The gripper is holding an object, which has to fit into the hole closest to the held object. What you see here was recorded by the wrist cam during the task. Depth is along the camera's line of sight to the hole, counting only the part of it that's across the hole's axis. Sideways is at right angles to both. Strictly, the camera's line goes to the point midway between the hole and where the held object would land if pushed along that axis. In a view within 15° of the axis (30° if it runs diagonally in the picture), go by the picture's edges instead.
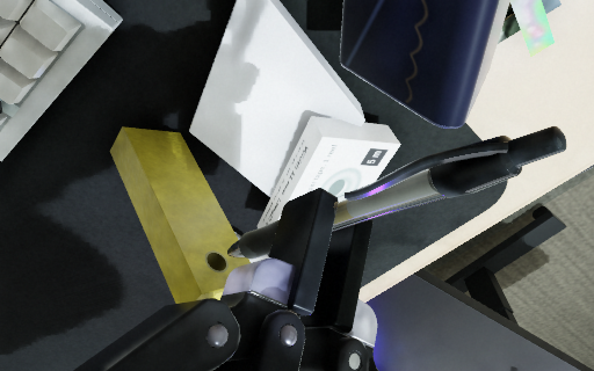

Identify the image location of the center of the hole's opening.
(216, 261)
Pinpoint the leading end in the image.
(230, 252)
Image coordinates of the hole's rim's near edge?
(211, 267)
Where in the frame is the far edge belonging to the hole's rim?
(221, 255)
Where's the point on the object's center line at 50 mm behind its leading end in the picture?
(294, 230)
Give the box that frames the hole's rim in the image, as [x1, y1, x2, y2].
[206, 252, 226, 270]
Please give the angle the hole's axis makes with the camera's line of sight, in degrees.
45.9°
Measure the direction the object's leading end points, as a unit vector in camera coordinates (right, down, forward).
[-0.58, 0.28, 0.77]
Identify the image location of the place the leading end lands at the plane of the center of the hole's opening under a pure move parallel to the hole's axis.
(223, 260)
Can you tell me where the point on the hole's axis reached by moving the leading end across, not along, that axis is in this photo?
(224, 253)
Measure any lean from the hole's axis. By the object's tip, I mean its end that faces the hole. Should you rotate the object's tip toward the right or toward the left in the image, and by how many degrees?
Toward the right, 13.9°
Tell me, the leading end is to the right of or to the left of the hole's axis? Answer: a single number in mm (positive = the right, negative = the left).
2.0
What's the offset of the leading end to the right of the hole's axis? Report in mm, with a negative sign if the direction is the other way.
2.0
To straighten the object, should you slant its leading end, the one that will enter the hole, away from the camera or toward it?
toward
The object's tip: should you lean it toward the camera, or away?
toward
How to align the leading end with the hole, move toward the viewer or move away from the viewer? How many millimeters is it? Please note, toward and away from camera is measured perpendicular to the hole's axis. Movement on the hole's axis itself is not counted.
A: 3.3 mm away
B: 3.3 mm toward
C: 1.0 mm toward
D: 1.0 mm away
B
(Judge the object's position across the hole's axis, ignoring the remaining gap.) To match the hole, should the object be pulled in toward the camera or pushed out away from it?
Pulled in
